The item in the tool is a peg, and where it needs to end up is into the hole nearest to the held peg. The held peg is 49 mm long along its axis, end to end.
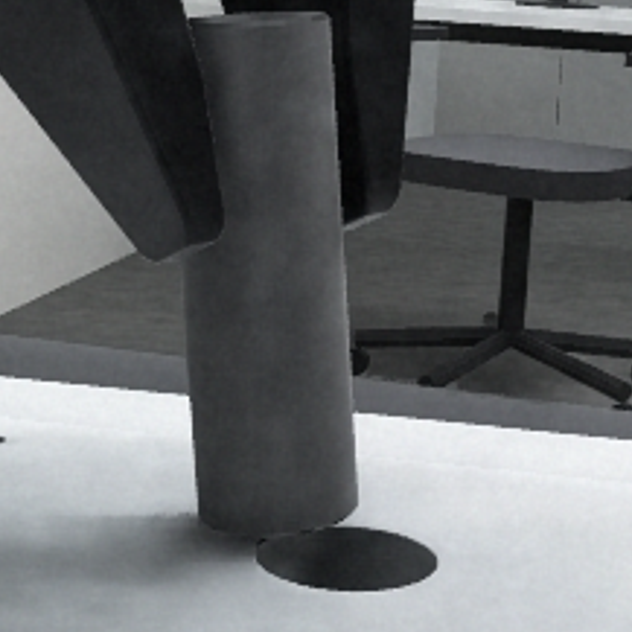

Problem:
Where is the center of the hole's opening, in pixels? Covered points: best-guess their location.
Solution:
[346, 556]
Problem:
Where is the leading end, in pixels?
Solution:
[279, 511]
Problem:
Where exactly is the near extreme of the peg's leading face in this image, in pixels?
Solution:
[276, 539]
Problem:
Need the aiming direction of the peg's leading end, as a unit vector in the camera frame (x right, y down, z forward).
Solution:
[0.05, 0.99, 0.16]
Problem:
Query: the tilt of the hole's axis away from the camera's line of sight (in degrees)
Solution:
69.7°
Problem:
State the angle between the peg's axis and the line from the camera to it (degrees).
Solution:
70.9°
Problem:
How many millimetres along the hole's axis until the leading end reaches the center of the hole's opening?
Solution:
1.4 mm
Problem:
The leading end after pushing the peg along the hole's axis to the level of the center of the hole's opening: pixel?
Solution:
[278, 524]
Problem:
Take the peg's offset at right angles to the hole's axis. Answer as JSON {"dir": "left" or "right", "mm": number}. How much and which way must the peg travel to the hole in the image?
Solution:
{"dir": "right", "mm": 6.8}
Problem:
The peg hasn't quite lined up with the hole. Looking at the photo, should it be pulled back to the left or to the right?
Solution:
It should be pulled back to the right.
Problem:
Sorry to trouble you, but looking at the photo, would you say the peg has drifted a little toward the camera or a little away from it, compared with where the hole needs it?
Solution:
away
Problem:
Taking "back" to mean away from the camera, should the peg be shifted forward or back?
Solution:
forward
